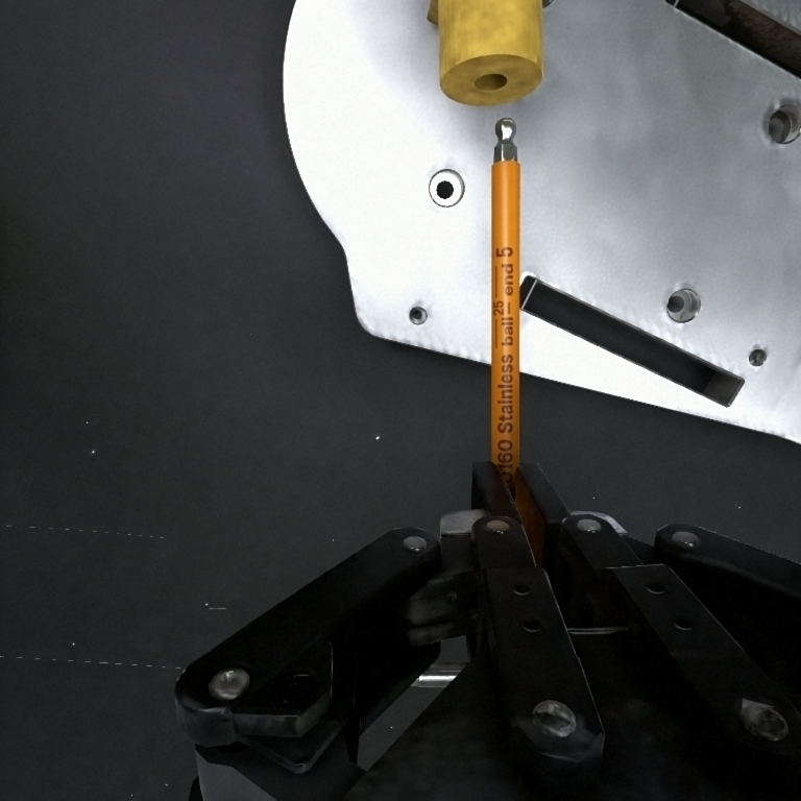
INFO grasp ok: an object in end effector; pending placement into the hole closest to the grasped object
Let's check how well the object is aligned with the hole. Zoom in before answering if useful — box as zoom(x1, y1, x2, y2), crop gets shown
zoom(400, 40, 580, 220)
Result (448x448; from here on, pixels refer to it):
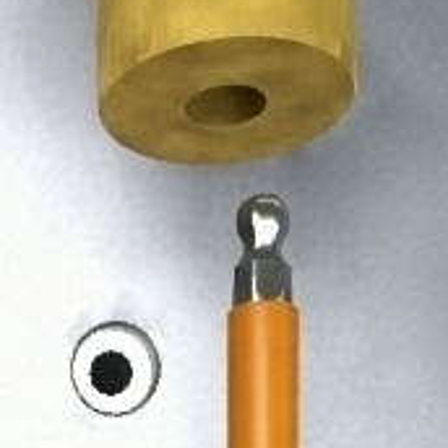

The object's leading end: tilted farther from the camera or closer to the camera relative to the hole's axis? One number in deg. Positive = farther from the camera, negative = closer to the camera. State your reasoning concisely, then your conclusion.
If it were straight, the object would be seen about 66° from end-on
It's seen about 70° from end-on
Its tail end leans 70 - 66 = 4° farther from the camera, so its leading end points closer to the camera
Answer: -4

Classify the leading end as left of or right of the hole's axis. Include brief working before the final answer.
Leading end at (263, 199), hole at (225, 106)
Gap along the axis ≈ 10.6 mm
Pushed straight in, it lands at (261, 102)
Its miss has a component of 35.5 px right
Scale that way ≈ 9.38 px/mm
Offset = 35.5 / 9.38 = 3.8 mm
Answer: right

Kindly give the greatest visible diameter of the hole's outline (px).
82 px

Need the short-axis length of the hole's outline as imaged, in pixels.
40 px

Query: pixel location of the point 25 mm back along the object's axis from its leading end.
(262, 433)

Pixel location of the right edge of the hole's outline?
(267, 101)

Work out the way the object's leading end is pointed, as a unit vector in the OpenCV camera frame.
[-0.01, -1.00, -0.08]
